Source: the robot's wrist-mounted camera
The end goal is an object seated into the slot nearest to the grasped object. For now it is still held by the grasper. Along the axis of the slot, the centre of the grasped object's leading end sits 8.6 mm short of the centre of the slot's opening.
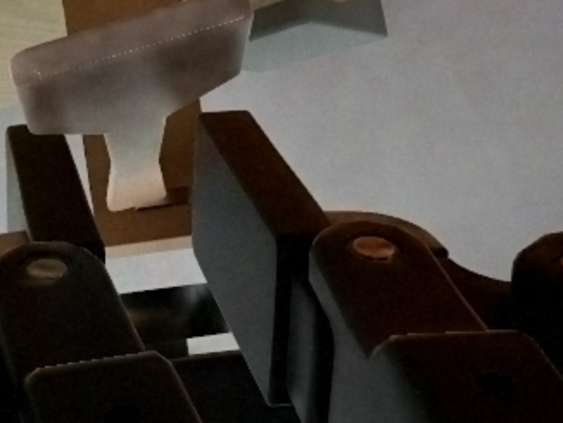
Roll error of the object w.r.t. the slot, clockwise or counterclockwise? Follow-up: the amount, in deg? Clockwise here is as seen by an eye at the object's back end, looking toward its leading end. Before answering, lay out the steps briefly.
Across its leading end, its midline runs from [110, 205] to [162, 191]
Matched to the slot, that would run from [109, 202] to [163, 194]
So it's rolled about 8° counterclockwise
=> counterclockwise, 8 degrees
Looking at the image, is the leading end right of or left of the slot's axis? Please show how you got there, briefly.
Leading end at [136, 198], slot at [162, 198]
Gap along the axis ≈ 8.6 mm
Pushed straight in, it lands at [137, 202]
Its miss has a component of 25.2 px left
Scale that way ≈ 4.9 px/mm
Offset = 25.2 / 4.9 = 5.1 mm
=> left
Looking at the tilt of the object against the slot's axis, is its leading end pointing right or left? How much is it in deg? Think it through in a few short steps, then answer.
Leading end at [136, 198]
50 mm back along its center line: [134, 168]
If it were straight, that would be at [127, 167]
The difference has a component of 7.1 px right
At about 6.24 px/mm, that's 7.1 / 6.24 = 1.1 mm
Its back end leans asin(1.1 / 50) = 1° that way, so its leading end points left
=> left, 1 degree
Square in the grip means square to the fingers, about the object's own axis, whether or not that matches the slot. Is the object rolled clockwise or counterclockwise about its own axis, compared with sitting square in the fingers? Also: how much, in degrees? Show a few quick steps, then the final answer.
Across its leading end, its midline runs from [110, 205] to [162, 191]
Square in the fingers, that would run from [109, 200] to [163, 196]
So it's rolled about 11° counterclockwise
=> counterclockwise, 11 degrees
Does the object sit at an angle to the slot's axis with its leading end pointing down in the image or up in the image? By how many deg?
0 degrees
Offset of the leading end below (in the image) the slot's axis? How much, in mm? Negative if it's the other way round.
0.7
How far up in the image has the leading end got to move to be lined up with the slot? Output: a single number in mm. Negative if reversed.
0.7
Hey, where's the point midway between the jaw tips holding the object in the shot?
[127, 181]
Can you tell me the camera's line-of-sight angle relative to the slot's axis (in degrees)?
6 degrees
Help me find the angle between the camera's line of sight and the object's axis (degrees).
6 degrees
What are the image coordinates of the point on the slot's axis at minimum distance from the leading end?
[162, 194]
